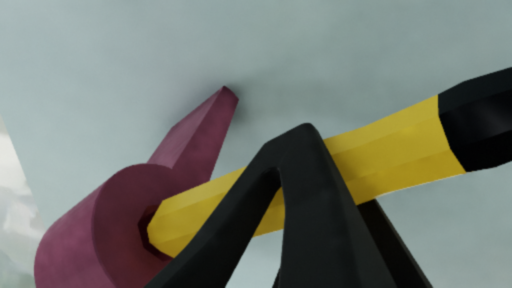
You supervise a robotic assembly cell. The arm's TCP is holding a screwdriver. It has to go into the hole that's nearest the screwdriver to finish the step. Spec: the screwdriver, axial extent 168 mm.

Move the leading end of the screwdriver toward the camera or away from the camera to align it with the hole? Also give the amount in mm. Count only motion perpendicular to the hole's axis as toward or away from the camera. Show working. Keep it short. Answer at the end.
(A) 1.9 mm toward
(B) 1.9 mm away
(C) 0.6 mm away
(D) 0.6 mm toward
Leading end at (162, 232), hole at (164, 231)
Gap along the axis ≈ 1.0 mm
Pushed straight in, it lands at (160, 233)
Its miss has a component of 4.7 px toward the camera
Scale that way ≈ 2.48 px/mm
Offset = 4.7 / 2.48 = 1.9 mm
Final answer: B

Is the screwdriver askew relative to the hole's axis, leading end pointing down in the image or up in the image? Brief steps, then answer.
Leading end at (162, 232)
50 mm back along its center line: (277, 193)
If it were straight, that would be at (269, 172)
The difference has a component of 22.4 px down in the image
At about 3.88 px/mm, that's 22.4 / 3.88 = 5.8 mm
Its rear end leans asin(5.8 / 50) = 7° that way, so its leading end points up in the image
Final answer: Up
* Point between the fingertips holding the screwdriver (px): (314, 160)
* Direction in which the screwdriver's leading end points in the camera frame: [-0.73, 0.33, 0.61]
